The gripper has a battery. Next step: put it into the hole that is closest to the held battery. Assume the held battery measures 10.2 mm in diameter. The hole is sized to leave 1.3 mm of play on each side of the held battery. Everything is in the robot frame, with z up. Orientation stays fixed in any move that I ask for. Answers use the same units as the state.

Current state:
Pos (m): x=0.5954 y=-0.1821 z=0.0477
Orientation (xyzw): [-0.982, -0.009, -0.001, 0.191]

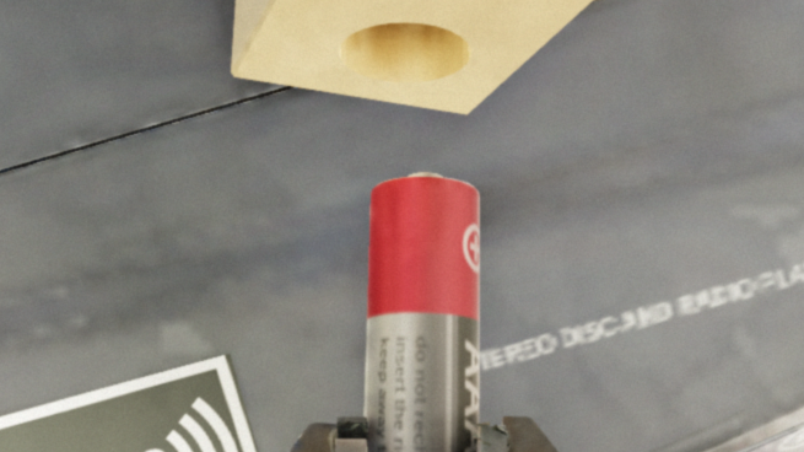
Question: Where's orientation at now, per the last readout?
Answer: [-0.982, -0.009, -0.001, 0.191]

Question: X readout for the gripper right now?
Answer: 0.5954

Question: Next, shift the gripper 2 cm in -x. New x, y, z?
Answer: x=0.5754 y=-0.1821 z=0.0477
